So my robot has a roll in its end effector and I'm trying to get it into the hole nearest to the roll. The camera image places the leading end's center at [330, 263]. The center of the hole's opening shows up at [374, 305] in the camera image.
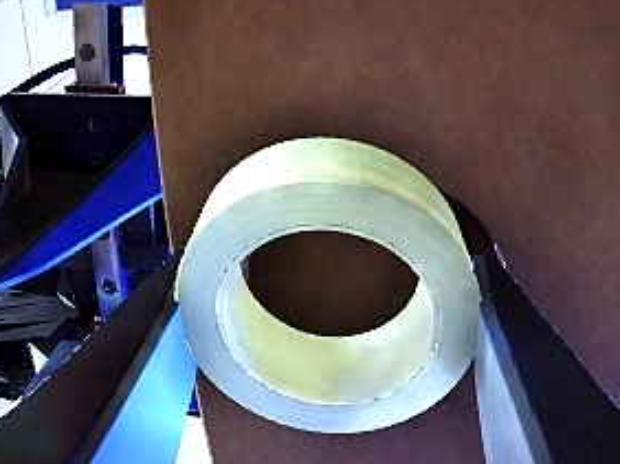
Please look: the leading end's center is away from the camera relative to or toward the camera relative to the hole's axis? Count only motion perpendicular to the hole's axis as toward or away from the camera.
Toward

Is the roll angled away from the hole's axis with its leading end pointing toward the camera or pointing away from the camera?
Toward

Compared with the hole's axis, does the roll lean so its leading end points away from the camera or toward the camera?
Toward

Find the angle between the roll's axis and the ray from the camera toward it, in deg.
30°

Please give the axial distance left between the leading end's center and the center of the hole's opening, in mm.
4.4 mm

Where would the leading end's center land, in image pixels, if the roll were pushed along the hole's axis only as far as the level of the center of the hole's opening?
[331, 254]

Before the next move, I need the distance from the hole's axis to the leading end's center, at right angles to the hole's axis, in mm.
12.2 mm
